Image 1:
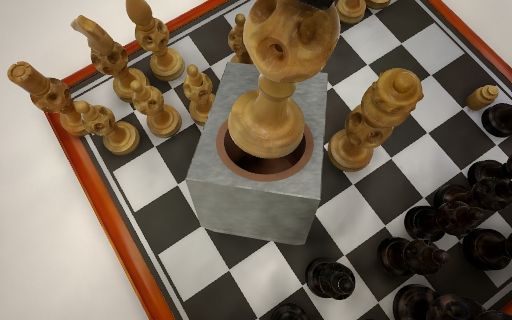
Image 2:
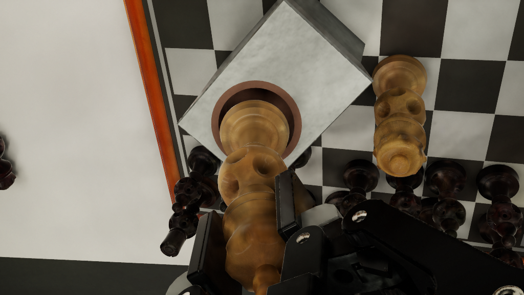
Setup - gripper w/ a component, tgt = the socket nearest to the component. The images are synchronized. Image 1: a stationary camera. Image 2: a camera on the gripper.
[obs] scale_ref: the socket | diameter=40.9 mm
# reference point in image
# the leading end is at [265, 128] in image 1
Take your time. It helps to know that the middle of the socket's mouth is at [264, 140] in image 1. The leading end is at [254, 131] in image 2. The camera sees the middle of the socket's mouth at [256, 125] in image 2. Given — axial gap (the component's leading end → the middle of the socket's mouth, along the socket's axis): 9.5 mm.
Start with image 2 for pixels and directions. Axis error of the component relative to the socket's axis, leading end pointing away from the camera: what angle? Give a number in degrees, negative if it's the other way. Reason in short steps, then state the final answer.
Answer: If it were straight, the component would be seen about 18° from end-on
It's seen about 25° from end-on
Its tail end leans 25 - 18 = 7° away from the camera, so its leading end points towards the camera
Answer: -7
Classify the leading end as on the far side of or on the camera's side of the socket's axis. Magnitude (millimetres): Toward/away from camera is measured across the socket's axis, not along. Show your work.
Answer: Image 2: leading end at [254, 131], socket at [256, 125]
Image 1: leading end at [265, 128], socket at [264, 140]
Let g be the gap along the axis, d the offset away from image 2's camera, and s the offset to the right in image 2
s ≈ -0.1 mm
In image 2 it looks 3.1 mm out along the axis: 0.3 g + 0.95 d = 3.1
In image 1 it looks 5.8 mm out along the axis: 0.63 g - 0.72 d + 0.27 s = 5.8
Solving: g = 9.5 mm, d = 0.3 mm
Answer: 0.3 mm to the far side
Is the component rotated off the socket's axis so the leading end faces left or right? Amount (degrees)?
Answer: 6° left
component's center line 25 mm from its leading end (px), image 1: [275, 90]
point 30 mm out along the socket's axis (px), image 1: [266, 95]
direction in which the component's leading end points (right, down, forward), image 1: [-0.14, 0.52, 0.84]
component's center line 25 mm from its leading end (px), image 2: [254, 153]
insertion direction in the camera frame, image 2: [0.06, -0.33, 0.94]
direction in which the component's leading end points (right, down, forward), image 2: [-0.01, -0.45, 0.89]
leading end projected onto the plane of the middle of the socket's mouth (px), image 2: [255, 125]
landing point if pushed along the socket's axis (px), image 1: [264, 140]
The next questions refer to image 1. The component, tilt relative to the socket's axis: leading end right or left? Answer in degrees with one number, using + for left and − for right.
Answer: 8
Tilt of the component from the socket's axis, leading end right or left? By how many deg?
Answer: 8° left
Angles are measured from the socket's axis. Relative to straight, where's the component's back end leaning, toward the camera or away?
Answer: It's leaning toward the camera.
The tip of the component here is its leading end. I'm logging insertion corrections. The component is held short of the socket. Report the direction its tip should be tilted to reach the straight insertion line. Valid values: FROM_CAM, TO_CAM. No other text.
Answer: TO_CAM
